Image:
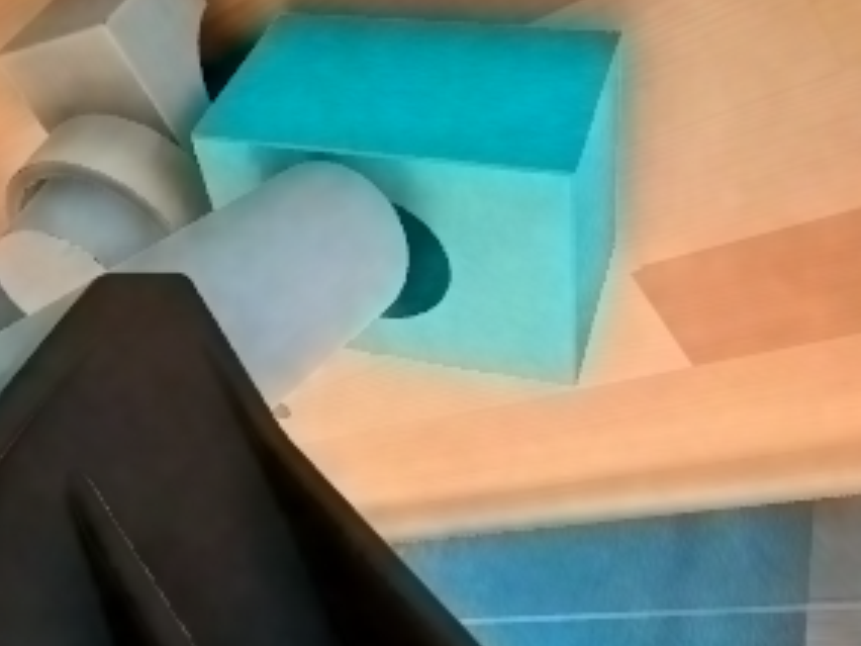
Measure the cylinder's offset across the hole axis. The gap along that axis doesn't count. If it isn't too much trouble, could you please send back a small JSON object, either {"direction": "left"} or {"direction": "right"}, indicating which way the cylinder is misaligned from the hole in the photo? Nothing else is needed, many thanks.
{"direction": "left"}

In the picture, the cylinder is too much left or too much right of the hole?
Too much left

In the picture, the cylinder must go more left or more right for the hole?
More right

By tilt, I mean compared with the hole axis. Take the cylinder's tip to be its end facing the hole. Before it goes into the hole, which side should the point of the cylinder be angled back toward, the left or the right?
It should be angled back toward the left.

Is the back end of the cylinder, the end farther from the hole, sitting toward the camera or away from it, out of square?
Toward the camera

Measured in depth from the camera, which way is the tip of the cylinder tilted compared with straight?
Away from the camera

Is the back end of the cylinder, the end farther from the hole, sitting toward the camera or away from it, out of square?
Toward the camera

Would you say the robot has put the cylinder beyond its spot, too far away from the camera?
No

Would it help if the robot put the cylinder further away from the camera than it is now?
Yes
